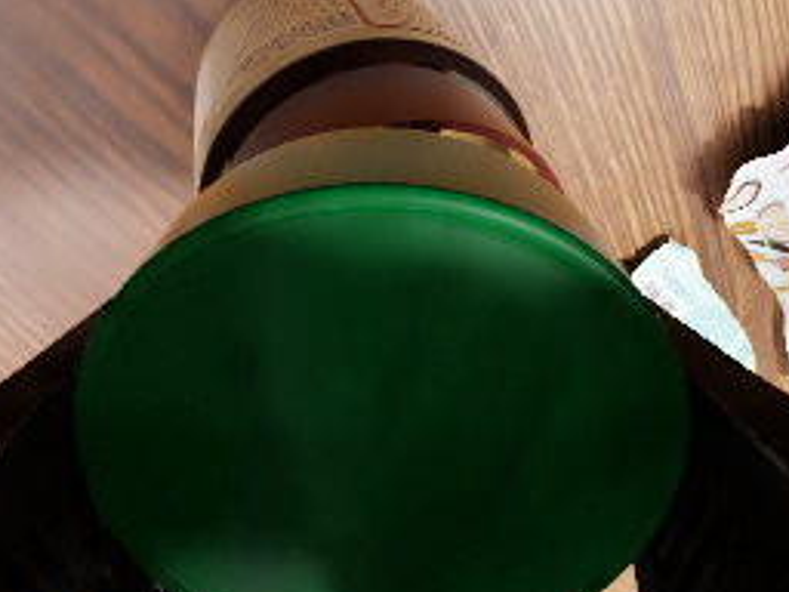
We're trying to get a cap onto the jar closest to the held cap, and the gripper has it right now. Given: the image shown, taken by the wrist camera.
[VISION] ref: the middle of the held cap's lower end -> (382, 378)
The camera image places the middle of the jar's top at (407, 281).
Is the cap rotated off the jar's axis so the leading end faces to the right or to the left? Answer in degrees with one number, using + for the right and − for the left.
9
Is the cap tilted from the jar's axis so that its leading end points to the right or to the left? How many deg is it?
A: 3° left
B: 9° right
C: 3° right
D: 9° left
B
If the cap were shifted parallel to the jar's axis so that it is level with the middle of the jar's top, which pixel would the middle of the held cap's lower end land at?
(346, 272)
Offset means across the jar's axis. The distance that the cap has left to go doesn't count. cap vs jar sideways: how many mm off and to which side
8.6 mm, left
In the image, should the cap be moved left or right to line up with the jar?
Right
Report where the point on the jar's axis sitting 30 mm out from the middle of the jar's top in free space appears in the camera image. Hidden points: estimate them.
(469, 419)
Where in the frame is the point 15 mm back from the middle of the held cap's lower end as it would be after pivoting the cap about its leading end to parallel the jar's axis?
(414, 467)
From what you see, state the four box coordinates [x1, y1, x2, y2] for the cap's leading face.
[136, 128, 632, 553]
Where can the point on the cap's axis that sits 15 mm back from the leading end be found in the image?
(381, 446)
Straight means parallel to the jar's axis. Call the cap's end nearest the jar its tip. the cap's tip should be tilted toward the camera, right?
yes
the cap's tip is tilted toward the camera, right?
no
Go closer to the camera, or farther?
Farther.
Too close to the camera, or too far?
Too close.
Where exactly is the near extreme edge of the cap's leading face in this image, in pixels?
(304, 137)
